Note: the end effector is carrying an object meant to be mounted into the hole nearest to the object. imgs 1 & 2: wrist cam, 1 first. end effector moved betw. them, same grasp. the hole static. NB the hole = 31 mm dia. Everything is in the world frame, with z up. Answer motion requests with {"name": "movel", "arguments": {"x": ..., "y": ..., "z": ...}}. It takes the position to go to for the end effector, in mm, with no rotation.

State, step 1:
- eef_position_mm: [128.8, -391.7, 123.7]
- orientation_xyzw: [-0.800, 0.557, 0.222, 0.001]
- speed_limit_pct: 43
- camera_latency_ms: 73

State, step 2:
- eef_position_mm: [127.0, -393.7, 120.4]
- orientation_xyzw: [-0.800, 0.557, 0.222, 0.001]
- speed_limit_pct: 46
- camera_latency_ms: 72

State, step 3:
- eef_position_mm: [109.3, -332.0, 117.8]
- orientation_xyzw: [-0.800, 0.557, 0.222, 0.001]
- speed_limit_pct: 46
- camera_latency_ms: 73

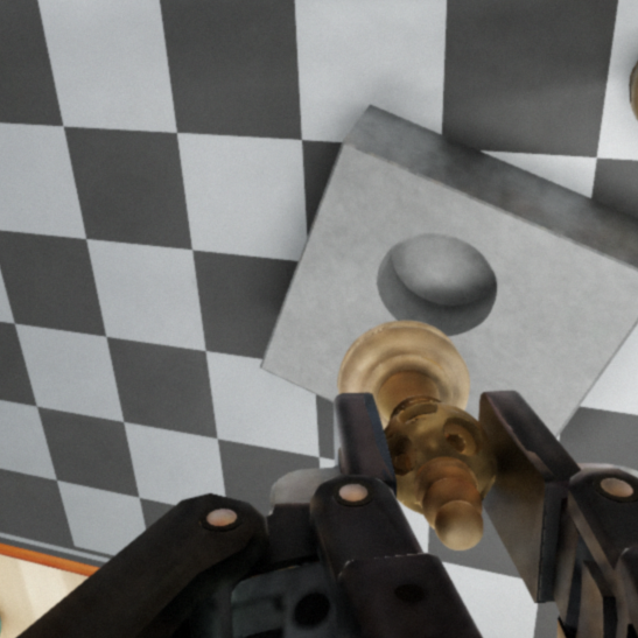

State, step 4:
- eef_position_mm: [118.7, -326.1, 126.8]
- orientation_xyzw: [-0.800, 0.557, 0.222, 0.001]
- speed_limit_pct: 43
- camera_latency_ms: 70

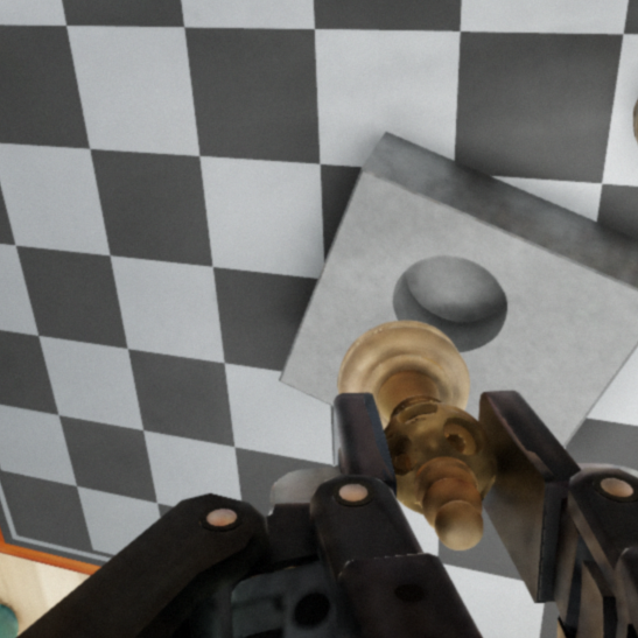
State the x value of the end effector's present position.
118.7
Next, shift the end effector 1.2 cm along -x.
{"name": "movel", "arguments": {"x": 106.7, "y": -326.1, "z": 126.8}}
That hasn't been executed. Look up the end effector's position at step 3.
[109.3, -332.0, 117.8]
